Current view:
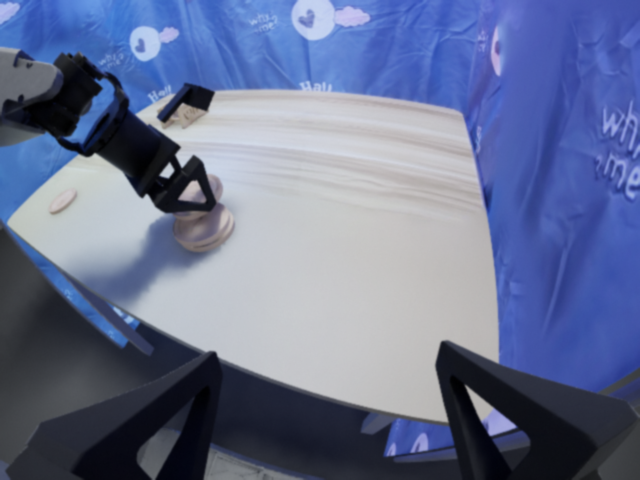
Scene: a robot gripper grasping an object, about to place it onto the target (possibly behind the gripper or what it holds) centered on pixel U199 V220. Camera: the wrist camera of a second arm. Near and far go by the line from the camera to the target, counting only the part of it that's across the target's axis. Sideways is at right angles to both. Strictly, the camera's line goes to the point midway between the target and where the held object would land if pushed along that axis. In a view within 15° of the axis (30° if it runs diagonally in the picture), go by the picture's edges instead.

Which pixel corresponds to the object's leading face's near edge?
(204, 215)
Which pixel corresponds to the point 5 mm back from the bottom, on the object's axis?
(195, 195)
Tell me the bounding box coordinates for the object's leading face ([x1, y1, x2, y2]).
[172, 177, 223, 220]
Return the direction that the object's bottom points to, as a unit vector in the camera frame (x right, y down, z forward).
[0.13, 0.58, 0.80]
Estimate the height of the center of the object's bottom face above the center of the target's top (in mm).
13.8 mm
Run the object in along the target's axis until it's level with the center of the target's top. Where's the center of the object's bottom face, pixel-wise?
(199, 205)
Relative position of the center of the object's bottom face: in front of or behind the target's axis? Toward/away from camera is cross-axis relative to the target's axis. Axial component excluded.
behind
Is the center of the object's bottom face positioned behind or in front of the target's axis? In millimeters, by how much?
behind, 30.2 mm
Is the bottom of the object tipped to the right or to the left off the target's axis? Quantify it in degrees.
right, 9°
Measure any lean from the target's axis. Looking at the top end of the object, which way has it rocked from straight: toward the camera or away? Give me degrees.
Toward the camera, 4°
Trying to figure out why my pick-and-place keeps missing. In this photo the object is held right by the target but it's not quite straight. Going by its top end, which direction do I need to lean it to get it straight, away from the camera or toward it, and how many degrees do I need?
Away from the camera, 4°
